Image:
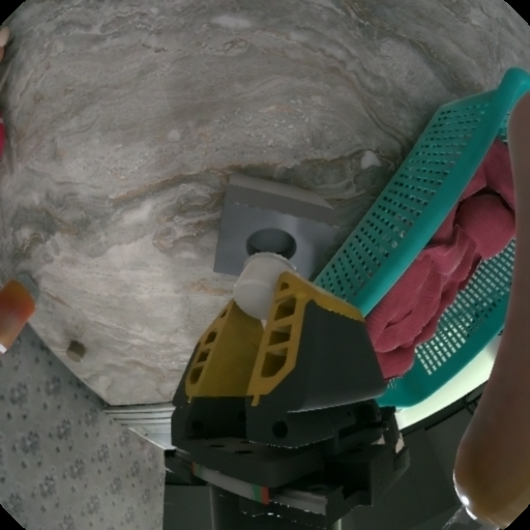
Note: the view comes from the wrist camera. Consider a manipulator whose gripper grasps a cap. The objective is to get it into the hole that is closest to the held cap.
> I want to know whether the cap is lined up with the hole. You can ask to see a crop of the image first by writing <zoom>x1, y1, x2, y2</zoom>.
<zoom>180, 110, 410, 340</zoom>
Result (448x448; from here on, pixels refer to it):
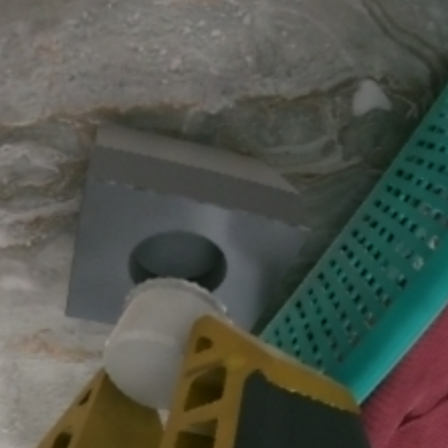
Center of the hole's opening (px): (177, 268)
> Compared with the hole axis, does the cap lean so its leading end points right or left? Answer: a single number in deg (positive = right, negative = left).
16
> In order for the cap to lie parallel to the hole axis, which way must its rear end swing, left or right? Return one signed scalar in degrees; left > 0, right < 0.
-16
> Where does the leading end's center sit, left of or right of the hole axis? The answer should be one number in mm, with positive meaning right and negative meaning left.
0.6
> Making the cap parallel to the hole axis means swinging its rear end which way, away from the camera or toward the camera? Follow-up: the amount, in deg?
9 deg away
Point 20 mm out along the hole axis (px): (176, 310)
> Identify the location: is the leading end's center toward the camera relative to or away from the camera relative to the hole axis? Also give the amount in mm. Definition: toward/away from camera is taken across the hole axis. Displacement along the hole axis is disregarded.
16.6 mm toward
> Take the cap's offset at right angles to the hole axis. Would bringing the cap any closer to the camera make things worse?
Yes
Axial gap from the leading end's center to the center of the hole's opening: 39.0 mm
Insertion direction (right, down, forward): [0.04, -0.75, 0.66]
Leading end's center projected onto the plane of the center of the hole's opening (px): (180, 234)
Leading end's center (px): (177, 324)
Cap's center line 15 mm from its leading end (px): (161, 361)
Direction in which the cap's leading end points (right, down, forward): [0.30, -0.62, 0.73]
